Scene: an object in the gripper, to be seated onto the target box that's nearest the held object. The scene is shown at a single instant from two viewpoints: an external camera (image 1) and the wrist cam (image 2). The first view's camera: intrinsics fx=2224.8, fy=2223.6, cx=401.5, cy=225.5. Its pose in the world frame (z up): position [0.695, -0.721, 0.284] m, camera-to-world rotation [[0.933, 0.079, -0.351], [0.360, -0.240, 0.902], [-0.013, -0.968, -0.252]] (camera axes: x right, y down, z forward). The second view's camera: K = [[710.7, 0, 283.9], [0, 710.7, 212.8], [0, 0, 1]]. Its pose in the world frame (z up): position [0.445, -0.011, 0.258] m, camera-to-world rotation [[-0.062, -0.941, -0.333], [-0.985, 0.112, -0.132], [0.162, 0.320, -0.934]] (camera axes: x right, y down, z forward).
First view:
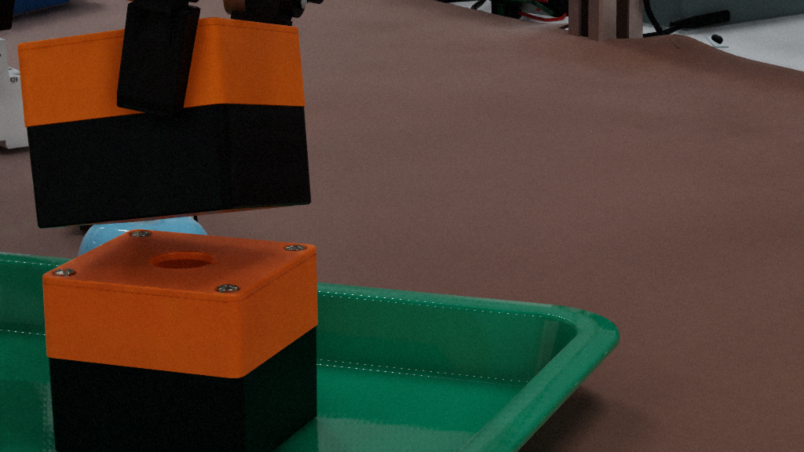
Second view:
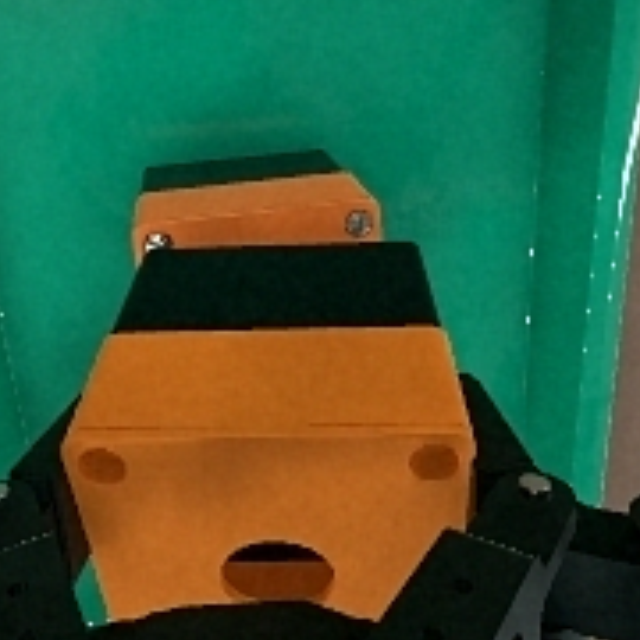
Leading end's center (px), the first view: (177, 216)
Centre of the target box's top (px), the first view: (182, 259)
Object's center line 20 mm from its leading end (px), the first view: (172, 160)
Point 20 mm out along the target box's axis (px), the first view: (180, 205)
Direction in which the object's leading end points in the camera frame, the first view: [0.09, 1.00, 0.00]
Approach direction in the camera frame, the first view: [0.01, 0.97, 0.25]
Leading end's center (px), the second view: (287, 360)
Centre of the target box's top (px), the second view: (268, 334)
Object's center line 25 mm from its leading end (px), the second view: (284, 428)
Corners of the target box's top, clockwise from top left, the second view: (129, 225), (381, 197), (385, 425), (163, 460)
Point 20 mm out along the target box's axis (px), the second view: (278, 369)
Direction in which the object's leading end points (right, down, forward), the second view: [0.04, -0.49, 0.87]
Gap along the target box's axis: 17.0 mm
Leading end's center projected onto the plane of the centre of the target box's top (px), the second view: (278, 331)
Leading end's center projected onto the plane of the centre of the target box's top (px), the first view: (179, 262)

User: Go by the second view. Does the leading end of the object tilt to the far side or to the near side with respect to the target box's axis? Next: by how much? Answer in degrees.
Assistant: Near side, 7°

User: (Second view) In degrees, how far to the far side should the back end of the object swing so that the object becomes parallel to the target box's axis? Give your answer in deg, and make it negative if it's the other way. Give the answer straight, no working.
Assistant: -7

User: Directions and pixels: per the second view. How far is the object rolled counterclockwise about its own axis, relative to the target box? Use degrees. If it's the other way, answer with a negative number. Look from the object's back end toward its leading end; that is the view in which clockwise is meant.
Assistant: 0

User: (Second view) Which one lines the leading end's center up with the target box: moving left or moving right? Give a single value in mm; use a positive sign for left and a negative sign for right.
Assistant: 3.1

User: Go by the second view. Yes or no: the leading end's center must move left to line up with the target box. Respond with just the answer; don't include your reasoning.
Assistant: Yes

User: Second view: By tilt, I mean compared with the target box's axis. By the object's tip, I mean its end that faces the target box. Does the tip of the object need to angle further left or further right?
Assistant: Further left

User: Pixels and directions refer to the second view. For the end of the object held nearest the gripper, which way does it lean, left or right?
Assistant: left

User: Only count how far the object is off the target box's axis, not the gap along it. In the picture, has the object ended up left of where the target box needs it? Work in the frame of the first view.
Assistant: Yes

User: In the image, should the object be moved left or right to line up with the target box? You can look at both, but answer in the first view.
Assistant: Right

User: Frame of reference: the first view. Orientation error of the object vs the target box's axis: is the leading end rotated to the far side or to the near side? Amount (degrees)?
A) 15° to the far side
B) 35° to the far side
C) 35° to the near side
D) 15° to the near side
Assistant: D

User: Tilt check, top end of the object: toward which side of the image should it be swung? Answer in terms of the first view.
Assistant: Right

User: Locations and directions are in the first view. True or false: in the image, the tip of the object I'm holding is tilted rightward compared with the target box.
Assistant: True
